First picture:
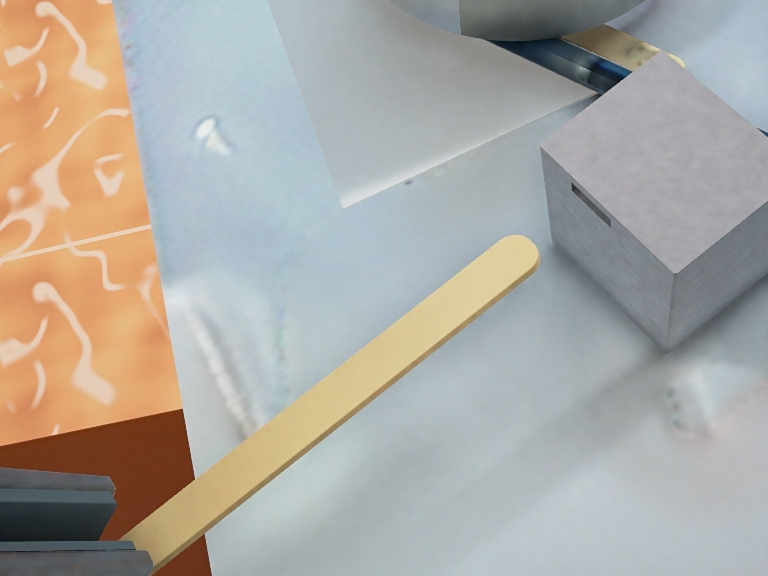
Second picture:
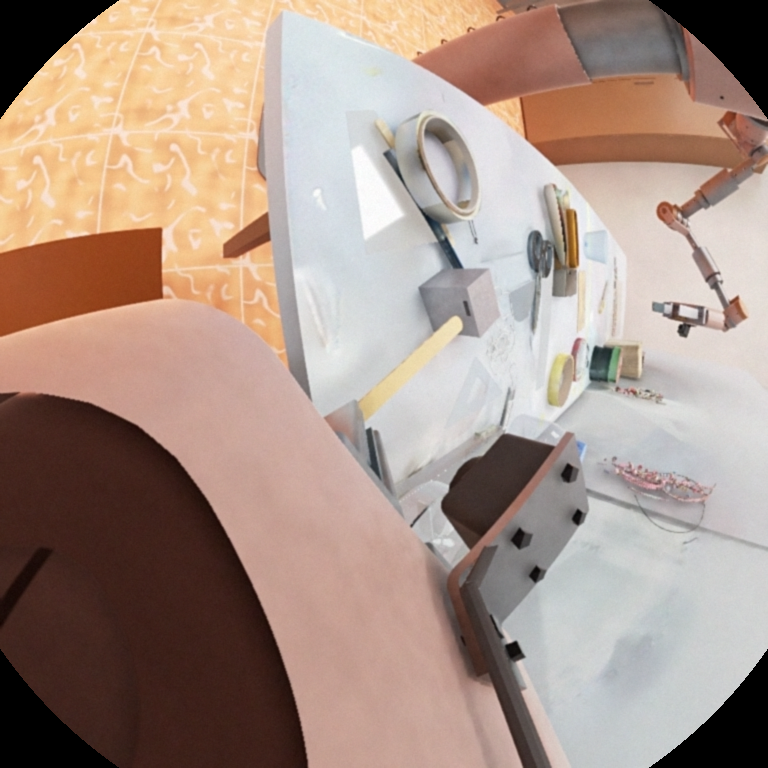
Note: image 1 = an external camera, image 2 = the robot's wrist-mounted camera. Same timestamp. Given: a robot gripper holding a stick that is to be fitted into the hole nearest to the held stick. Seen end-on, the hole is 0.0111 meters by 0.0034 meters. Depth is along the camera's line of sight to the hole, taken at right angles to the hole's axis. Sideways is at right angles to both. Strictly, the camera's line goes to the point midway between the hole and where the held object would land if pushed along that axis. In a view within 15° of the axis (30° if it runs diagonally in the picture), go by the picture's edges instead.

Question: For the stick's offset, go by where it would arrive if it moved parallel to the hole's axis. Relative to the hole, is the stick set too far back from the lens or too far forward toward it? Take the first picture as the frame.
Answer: Too far forward toward the lens, 3.3 mm.

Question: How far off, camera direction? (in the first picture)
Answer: 3.3 mm too close to the camera.

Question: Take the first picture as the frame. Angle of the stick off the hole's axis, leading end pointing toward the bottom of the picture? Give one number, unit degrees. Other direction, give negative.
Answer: 0

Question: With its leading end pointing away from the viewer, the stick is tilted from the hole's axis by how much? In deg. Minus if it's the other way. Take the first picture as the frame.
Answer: -1

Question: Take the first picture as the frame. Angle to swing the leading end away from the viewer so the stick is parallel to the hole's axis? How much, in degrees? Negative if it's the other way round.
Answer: 1

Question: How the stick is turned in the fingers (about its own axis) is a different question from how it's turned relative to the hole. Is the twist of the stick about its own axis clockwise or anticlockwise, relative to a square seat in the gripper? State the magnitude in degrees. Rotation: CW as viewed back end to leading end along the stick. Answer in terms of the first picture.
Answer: Clockwise, 1°

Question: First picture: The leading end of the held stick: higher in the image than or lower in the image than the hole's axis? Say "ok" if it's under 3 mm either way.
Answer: ok

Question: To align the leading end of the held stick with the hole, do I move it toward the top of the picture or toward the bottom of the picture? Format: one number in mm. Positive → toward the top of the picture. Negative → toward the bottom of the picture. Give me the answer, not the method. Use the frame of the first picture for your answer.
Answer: -1.0

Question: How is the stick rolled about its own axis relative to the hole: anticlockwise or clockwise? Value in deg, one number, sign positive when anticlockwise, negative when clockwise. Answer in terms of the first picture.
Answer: 14

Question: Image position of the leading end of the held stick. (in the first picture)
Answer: (532, 243)

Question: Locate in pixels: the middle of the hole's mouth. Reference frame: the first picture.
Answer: (590, 204)

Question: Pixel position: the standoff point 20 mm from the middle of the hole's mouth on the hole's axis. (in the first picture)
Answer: (509, 269)

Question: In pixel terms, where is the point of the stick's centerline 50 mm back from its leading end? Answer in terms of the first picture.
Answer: (319, 412)

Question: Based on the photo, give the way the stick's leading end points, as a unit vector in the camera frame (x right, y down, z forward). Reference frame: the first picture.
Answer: [0.79, -0.61, 0.08]

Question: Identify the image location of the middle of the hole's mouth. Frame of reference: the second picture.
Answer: (466, 308)

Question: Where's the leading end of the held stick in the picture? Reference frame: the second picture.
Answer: (459, 320)

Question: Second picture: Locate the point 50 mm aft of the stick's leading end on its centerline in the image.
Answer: (407, 369)

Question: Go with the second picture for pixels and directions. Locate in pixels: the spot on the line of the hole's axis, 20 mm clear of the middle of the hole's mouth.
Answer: (450, 324)

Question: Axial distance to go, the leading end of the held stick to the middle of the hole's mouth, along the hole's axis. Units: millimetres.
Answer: 14.3 mm

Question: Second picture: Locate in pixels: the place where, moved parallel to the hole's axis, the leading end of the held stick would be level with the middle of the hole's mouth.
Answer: (471, 309)

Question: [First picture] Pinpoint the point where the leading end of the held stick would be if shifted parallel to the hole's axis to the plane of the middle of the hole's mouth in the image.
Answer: (591, 197)

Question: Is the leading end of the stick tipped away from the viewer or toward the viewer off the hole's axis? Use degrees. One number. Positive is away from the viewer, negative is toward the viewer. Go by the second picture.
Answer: -1

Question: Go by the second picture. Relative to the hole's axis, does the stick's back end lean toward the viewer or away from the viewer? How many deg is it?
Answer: Away, 1°
